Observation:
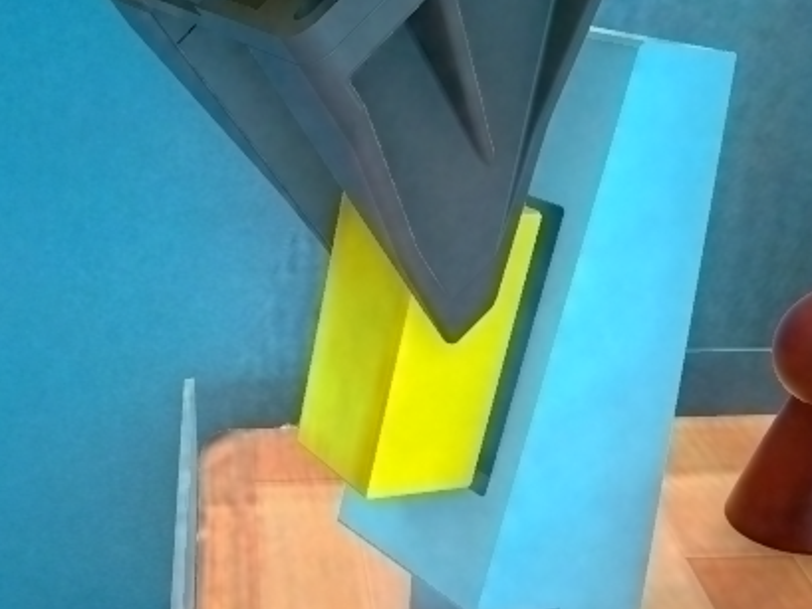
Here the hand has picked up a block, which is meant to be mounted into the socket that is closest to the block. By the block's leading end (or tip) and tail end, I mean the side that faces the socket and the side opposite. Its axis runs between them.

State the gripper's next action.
Tilt the block's tail end 4 degrees to the near side, pivoting on its leading end. Roll it 2 degrees counterclockwise, as seen from its tail end. Then guide it straight in.
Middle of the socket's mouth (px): (471, 335)
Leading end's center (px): (464, 332)
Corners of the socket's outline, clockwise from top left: (458, 171), (565, 207), (484, 498), (392, 442)
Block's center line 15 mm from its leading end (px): (406, 336)
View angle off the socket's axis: 46 degrees
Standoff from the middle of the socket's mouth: 2.6 mm
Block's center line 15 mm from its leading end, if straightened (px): (409, 334)
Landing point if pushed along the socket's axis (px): (473, 332)
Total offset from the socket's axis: 0.8 mm
